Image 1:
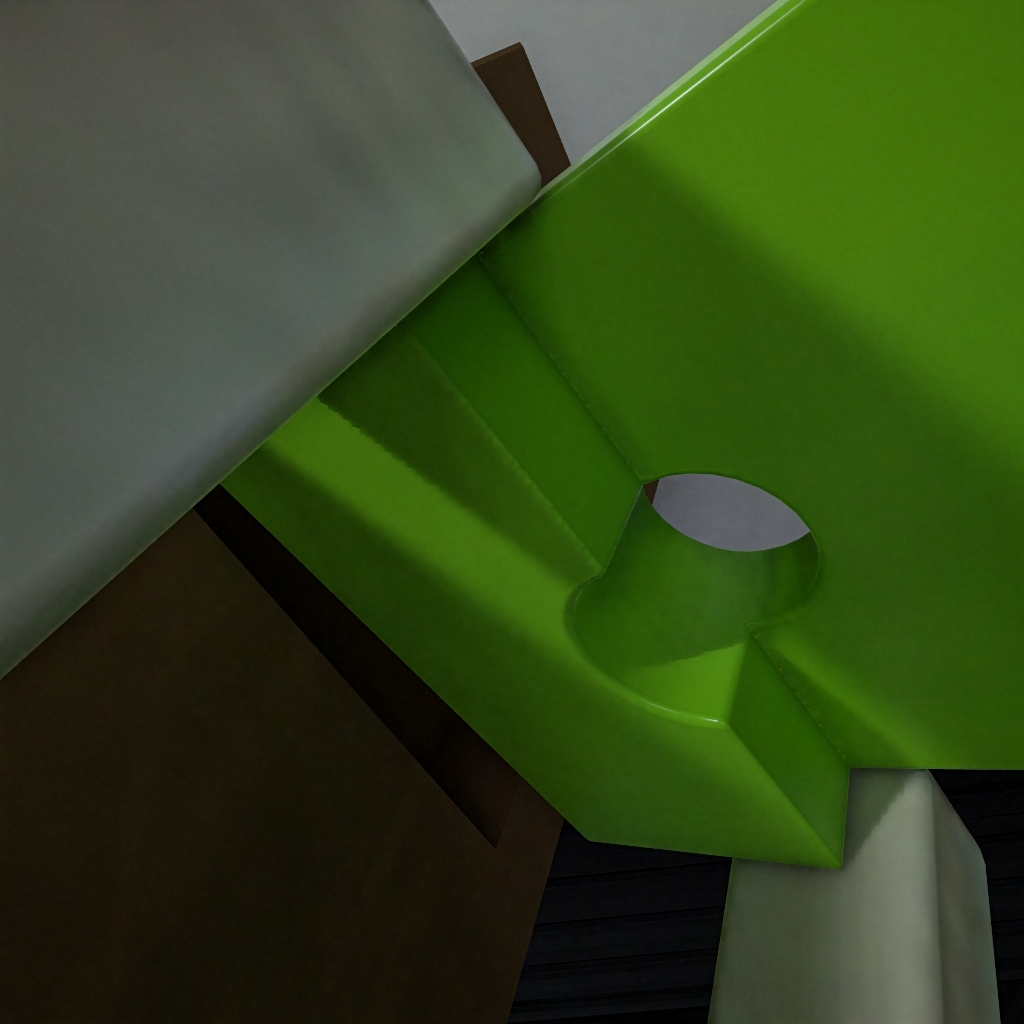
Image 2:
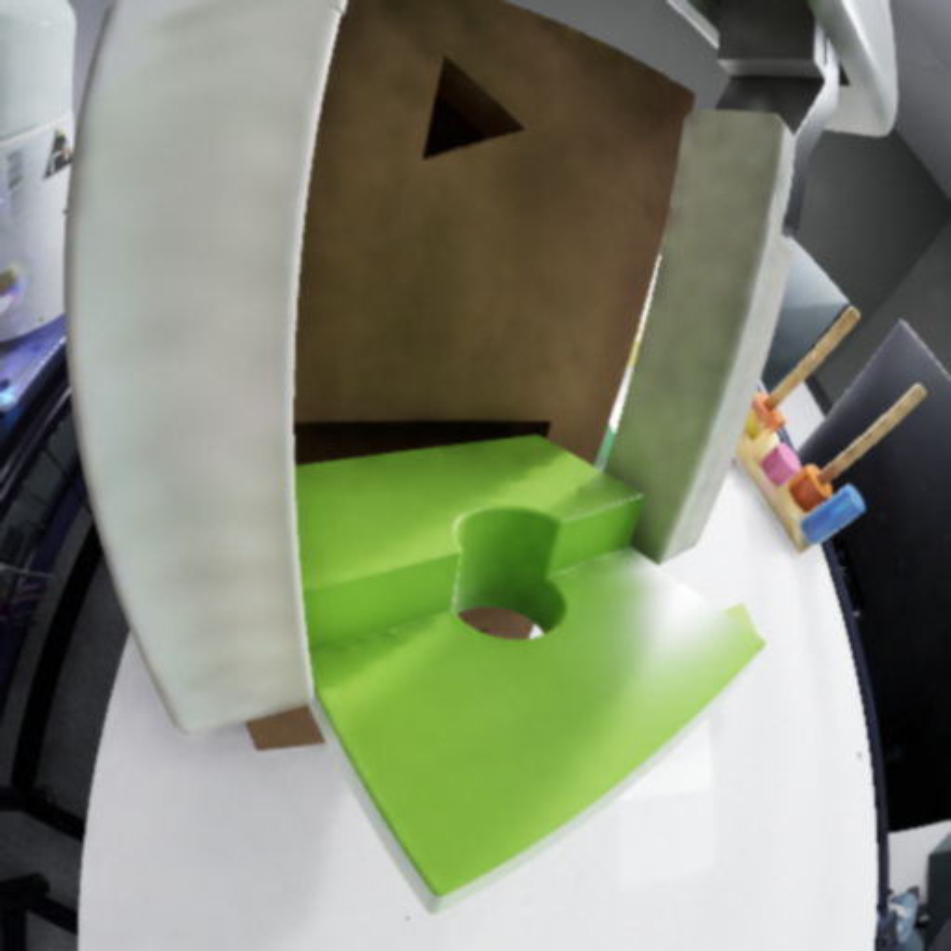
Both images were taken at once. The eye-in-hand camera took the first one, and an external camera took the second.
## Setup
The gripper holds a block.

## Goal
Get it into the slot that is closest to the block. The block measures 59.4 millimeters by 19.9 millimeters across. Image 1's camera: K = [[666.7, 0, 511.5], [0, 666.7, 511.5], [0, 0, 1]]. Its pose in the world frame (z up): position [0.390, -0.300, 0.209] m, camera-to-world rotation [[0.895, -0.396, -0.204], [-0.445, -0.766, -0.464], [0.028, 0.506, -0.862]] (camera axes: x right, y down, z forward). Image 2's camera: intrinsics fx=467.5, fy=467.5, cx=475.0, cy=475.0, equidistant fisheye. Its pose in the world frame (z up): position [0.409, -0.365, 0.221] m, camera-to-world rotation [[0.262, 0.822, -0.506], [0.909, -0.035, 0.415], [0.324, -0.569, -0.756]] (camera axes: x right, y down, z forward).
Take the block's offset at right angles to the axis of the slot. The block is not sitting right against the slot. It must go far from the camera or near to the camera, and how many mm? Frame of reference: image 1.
Near to the camera, by 2.0 mm.

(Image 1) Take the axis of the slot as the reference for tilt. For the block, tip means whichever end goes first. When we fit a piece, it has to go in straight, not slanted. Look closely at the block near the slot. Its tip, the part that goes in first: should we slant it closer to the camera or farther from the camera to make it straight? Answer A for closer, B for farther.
A

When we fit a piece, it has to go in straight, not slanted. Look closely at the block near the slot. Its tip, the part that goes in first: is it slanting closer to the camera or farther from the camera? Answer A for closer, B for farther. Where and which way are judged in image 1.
B

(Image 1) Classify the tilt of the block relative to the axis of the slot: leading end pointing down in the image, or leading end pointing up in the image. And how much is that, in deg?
Down, 4°

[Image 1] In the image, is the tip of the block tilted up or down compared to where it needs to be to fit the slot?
down
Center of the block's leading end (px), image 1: (467, 612)
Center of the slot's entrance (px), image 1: (405, 618)
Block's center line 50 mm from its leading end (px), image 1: (999, 492)
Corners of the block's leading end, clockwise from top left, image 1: (201, 470), (333, 354), (635, 701), (588, 843)
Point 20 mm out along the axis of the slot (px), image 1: (556, 602)
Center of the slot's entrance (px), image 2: (406, 470)
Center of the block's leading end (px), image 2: (408, 498)
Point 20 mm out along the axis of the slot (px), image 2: (437, 534)
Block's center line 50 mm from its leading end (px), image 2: (606, 688)
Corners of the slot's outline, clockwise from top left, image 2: (245, 424), (551, 421), (527, 504), (253, 524)
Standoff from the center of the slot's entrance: 7.5 mm
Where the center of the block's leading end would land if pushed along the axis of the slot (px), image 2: (398, 476)
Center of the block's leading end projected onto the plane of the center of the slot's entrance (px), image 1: (416, 617)

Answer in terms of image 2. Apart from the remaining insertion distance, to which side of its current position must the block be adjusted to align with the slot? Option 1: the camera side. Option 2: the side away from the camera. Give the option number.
1

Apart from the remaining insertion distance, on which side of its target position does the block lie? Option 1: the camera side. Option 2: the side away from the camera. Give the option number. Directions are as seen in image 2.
2
